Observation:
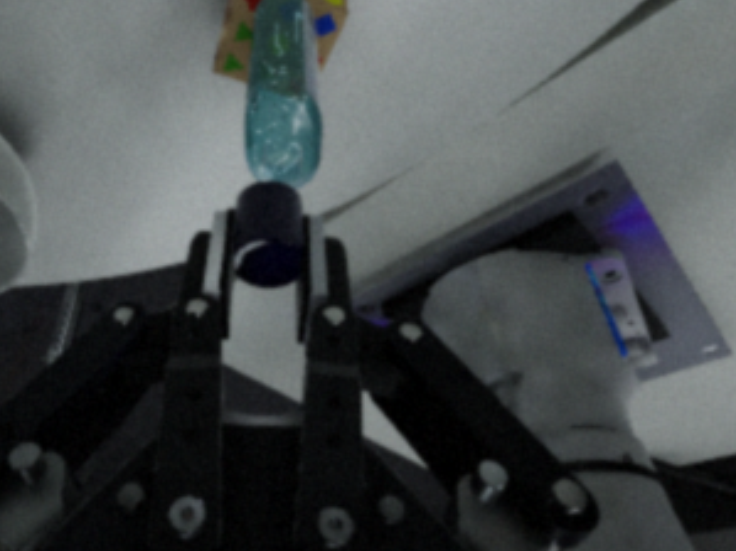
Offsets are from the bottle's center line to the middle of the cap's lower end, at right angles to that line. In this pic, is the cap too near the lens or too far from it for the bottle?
Too near
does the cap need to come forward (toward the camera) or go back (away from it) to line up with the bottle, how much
back, 7.8 mm
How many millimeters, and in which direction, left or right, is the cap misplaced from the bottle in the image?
4.2 mm, left
